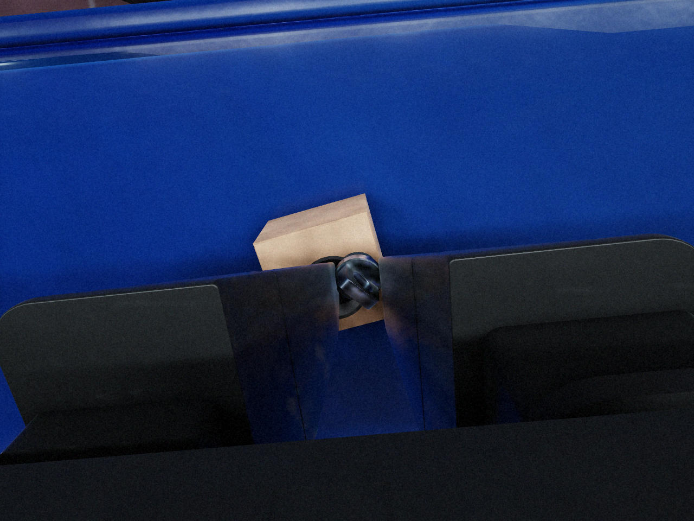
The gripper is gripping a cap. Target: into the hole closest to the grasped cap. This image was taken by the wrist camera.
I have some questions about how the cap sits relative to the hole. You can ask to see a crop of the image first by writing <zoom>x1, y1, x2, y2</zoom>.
<zoom>260, 160, 460, 360</zoom>
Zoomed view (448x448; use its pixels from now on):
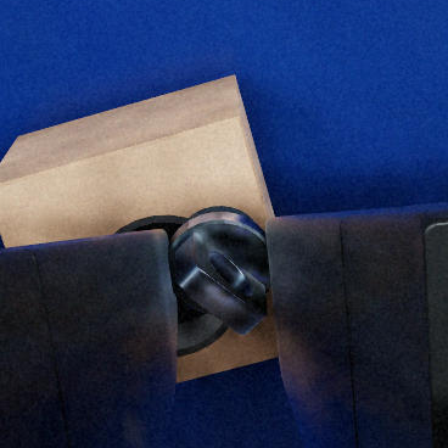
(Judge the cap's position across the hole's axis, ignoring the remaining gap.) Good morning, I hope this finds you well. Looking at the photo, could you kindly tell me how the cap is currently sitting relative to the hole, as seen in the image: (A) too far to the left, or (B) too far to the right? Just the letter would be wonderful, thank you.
B
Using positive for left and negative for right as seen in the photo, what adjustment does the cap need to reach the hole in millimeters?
+6.2 mm
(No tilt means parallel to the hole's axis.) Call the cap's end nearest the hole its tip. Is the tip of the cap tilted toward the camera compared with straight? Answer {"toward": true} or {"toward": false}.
{"toward": true}
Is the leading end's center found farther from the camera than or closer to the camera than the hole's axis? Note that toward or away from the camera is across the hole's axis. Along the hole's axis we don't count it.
closer
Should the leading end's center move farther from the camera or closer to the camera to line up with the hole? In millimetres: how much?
farther, 6.8 mm
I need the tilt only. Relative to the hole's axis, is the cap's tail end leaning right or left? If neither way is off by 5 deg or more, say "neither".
neither
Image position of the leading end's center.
x=219, y=242
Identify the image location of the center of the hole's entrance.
x=166, y=287
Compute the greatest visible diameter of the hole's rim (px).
137 px
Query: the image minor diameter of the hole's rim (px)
127 px
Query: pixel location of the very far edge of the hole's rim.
x=164, y=350
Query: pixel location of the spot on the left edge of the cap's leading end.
x=176, y=241
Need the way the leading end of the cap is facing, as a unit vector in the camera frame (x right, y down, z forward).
[0.00, -0.47, 0.88]
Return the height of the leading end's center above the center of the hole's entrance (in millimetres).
2.0 mm
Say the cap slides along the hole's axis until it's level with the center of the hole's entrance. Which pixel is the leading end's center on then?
x=219, y=237
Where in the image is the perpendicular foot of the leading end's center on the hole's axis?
x=165, y=293
